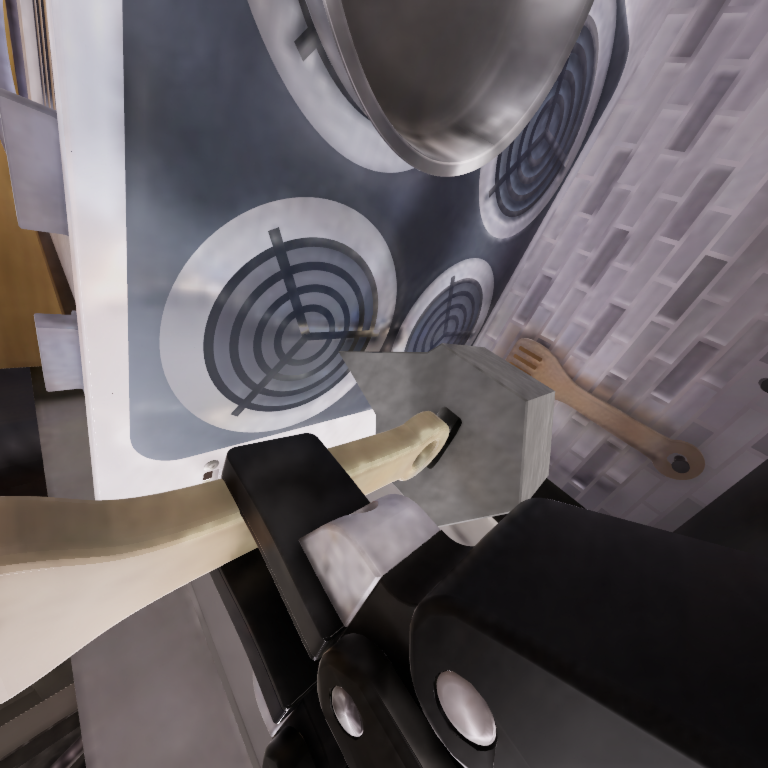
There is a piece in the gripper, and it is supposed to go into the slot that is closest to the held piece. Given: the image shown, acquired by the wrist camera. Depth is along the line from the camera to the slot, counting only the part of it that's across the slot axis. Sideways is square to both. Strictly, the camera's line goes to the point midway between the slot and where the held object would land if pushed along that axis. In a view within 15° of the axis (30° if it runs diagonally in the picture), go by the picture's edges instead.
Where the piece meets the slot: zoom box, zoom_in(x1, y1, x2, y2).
zoom_in(340, 350, 530, 540)
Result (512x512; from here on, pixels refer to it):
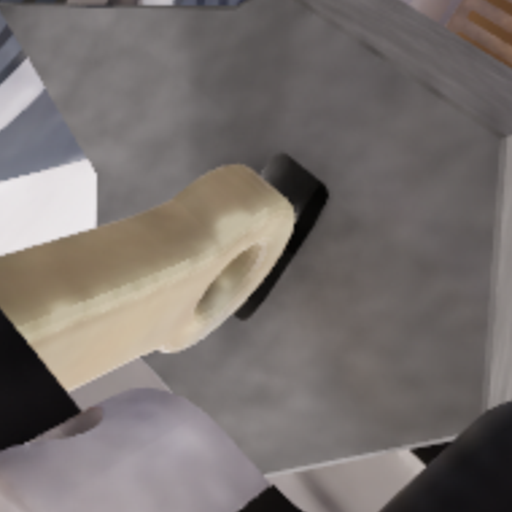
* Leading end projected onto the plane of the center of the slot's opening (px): [272, 233]
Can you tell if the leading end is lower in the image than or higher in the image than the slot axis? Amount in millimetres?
0.2 mm higher
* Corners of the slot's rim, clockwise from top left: [276, 146], [336, 193], [247, 327], [196, 278]
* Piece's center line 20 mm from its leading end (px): [179, 266]
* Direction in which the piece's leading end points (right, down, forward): [0.65, -0.05, 0.76]
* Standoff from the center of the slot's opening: 5.3 mm
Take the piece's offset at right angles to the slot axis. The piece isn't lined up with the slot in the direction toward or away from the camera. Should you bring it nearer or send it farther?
Farther
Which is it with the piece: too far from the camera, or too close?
Too close to the camera, 2.3 mm.
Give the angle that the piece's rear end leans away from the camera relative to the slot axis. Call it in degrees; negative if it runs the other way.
0.8
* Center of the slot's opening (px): [261, 238]
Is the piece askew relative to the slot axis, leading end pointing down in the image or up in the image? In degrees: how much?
0.8 deg down
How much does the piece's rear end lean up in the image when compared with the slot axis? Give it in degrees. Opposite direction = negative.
0.8
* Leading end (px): [255, 239]
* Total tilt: 1.1 deg
